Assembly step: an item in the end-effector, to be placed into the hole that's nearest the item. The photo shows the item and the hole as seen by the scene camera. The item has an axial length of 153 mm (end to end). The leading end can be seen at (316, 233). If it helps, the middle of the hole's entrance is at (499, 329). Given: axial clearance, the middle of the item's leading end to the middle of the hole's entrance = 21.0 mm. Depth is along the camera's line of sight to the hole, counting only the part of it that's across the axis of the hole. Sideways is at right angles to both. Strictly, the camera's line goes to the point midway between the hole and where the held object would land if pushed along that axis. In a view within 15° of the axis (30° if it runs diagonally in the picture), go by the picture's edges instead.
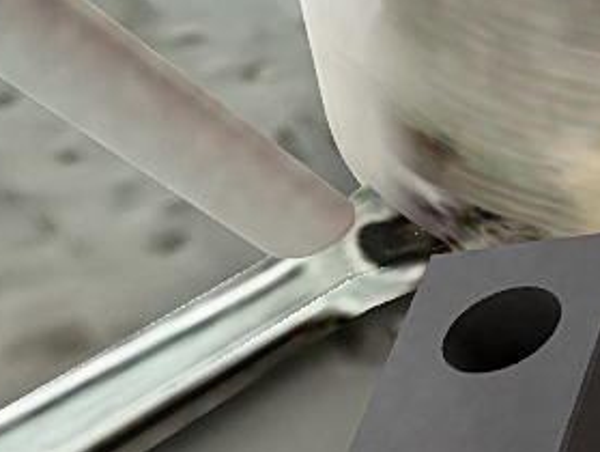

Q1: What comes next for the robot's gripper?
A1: Shift the item 2.9 mm up in the image and 1.9 mm closer to the camera. Then slide it straight in.
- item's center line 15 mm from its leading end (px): (164, 125)
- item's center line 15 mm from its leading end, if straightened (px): (164, 126)
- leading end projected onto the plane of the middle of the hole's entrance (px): (475, 345)
